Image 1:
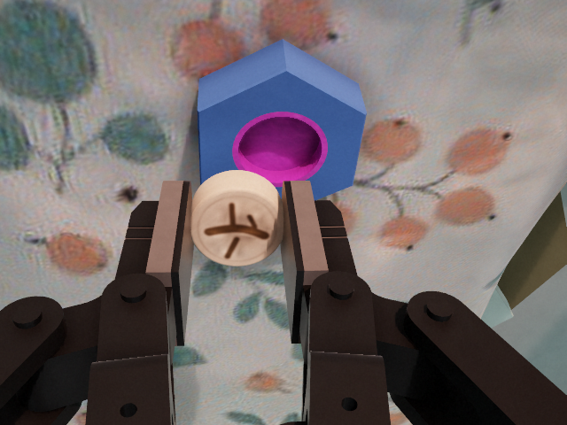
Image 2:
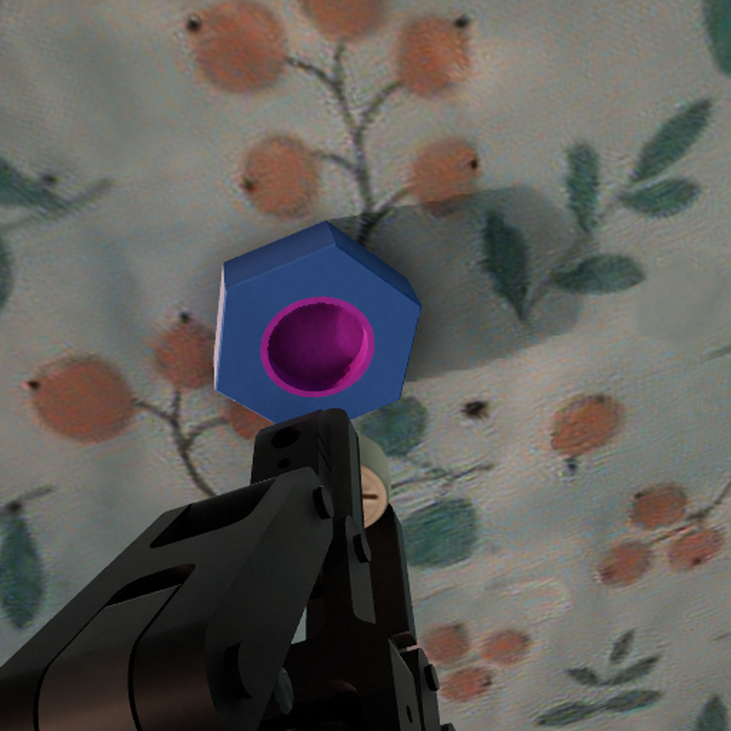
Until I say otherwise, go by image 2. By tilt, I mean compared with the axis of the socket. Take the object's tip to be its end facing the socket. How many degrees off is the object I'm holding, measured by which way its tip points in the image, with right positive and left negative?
11°

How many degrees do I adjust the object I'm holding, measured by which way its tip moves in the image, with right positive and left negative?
-11°

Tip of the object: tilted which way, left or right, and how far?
11° to the right

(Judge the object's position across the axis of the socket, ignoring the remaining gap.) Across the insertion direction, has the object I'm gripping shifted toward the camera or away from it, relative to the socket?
It has shifted away from the camera.

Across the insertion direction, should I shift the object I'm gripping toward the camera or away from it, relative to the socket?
I should shift it toward the camera.

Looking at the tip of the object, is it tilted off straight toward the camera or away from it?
Toward
